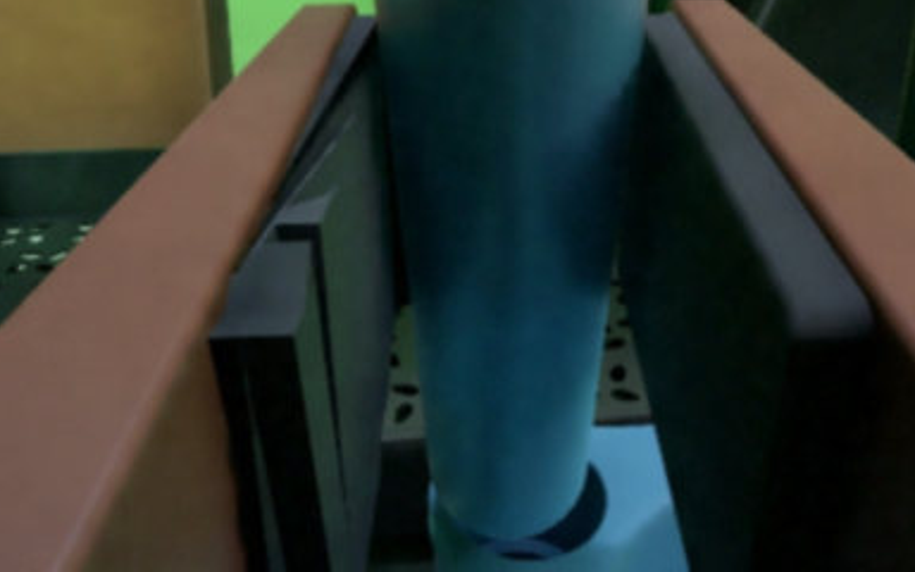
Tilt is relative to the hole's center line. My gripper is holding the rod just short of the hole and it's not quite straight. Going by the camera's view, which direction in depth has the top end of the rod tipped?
Toward the camera
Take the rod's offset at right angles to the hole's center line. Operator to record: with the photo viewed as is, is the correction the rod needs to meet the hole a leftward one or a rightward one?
Rightward
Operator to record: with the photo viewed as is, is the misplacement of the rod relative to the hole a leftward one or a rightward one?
Leftward
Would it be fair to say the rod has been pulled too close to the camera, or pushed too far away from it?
pulled
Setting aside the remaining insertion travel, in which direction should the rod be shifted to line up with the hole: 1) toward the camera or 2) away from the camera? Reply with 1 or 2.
2
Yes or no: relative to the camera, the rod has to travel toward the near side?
No
